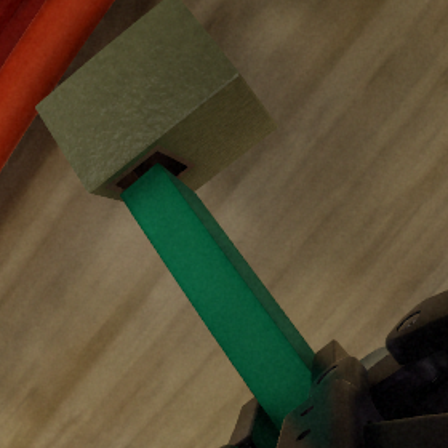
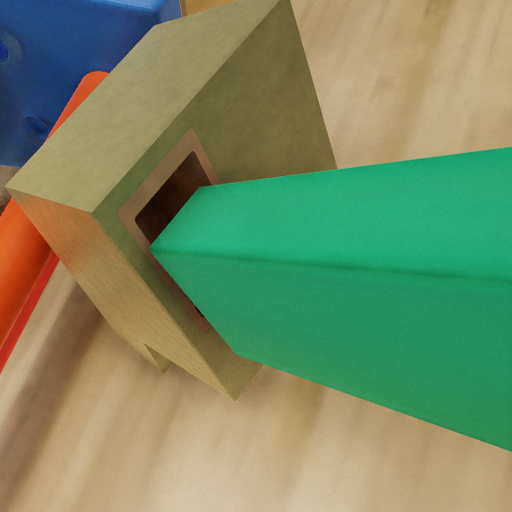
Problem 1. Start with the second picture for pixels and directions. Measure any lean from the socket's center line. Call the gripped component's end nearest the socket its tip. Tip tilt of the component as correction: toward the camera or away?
As correction, the tip should be tilted 10° toward the camera.
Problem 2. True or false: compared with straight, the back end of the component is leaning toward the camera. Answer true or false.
true
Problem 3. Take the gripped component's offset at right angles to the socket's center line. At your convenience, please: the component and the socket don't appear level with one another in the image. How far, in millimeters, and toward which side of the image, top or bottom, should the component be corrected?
Toward the top, 4 mm
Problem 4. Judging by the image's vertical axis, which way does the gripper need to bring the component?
Up
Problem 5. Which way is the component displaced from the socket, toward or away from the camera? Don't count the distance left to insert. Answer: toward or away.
away
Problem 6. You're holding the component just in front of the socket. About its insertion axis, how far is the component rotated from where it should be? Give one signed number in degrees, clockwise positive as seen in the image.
+2°
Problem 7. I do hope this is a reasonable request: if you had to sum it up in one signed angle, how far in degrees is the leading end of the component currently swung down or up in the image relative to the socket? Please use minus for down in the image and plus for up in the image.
-9°
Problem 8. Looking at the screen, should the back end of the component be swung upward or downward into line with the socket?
downward
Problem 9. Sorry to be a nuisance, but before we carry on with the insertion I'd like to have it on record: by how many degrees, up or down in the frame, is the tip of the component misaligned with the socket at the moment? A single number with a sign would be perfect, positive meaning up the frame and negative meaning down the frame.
-9°
